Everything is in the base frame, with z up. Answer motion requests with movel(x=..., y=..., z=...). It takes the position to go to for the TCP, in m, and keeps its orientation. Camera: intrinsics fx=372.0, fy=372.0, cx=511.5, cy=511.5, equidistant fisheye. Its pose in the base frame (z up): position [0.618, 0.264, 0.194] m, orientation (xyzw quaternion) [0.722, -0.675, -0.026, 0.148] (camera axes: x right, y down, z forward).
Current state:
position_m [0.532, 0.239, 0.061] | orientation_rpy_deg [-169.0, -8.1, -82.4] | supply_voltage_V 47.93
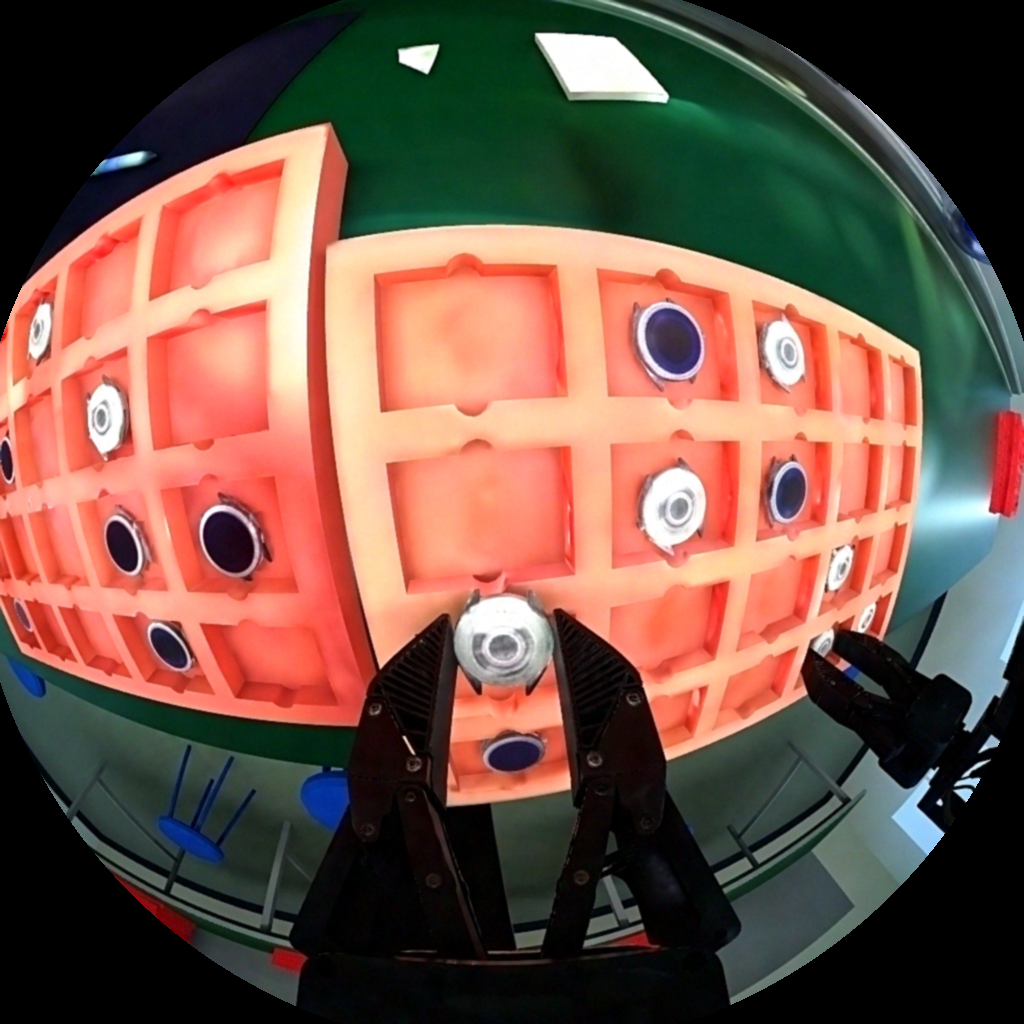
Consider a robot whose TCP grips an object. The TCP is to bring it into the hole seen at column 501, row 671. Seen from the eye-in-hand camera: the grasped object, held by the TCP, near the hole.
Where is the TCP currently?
[0.532, 0.239, 0.061]
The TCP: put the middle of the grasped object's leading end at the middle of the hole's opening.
movel(x=0.498, y=0.235, z=0.043)
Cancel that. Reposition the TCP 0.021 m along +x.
movel(x=0.553, y=0.239, z=0.061)
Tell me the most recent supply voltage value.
47.93 V
